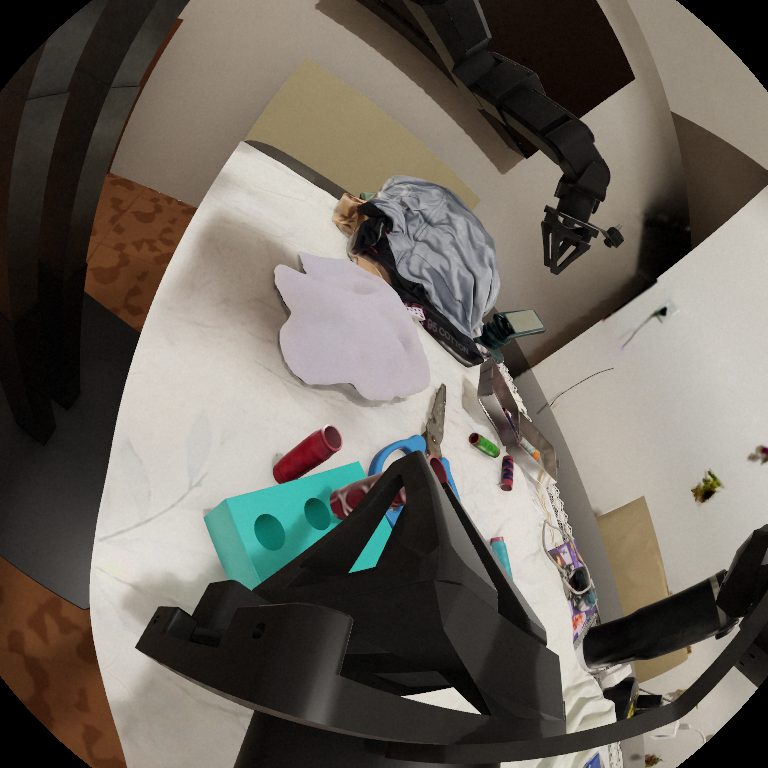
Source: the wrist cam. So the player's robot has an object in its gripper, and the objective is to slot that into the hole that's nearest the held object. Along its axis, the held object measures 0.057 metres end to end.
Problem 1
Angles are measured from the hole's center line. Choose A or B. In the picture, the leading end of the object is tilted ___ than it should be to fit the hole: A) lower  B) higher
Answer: B

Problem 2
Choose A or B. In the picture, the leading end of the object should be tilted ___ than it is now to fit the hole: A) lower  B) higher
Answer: A

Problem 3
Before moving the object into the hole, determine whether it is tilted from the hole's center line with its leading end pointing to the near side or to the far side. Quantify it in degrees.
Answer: near side, 2.9°

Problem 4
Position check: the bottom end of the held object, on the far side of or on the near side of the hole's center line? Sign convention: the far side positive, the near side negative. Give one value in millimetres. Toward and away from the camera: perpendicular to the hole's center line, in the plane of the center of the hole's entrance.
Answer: 6.8

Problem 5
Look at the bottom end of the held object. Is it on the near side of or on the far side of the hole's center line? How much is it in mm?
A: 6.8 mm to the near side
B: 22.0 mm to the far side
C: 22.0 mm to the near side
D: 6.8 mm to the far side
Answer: D
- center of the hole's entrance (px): (317, 513)
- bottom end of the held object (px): (339, 505)
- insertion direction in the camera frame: [-0.67, 0.52, 0.54]
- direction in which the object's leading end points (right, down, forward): [-0.74, 0.43, 0.52]
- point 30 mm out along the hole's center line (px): (354, 496)
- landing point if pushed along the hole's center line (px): (327, 510)
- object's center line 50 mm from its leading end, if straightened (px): (415, 468)
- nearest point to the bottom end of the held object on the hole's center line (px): (329, 508)
